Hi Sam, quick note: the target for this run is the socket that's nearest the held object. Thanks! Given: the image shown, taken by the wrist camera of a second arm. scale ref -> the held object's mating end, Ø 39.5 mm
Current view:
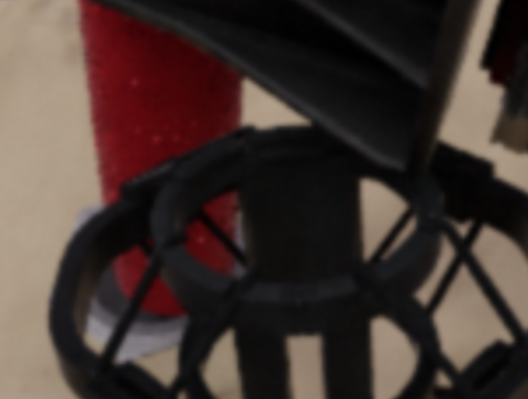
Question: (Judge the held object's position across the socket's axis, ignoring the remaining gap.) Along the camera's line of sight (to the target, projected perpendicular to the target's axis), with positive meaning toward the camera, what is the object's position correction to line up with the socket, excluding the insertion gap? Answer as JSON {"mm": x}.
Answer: {"mm": -4.6}

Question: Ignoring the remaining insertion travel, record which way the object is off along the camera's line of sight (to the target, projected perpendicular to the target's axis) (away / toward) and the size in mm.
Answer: Toward, 4.6 mm

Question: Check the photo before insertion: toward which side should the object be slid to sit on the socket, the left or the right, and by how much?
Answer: The left, 6.1 mm

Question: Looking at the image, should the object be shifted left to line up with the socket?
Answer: Yes

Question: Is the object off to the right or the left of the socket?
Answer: It's off to the right.

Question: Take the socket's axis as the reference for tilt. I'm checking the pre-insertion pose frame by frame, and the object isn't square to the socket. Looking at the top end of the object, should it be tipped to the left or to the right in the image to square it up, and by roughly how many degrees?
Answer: To the left, about 6°

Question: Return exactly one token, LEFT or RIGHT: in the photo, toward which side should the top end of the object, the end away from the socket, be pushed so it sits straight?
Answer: LEFT

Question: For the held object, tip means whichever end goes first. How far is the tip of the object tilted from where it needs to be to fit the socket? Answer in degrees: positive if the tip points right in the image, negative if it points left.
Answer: -6°

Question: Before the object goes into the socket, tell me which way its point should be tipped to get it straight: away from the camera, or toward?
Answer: Toward

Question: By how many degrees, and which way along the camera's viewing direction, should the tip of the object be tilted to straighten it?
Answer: 3° toward the camera

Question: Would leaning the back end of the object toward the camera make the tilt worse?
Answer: Yes
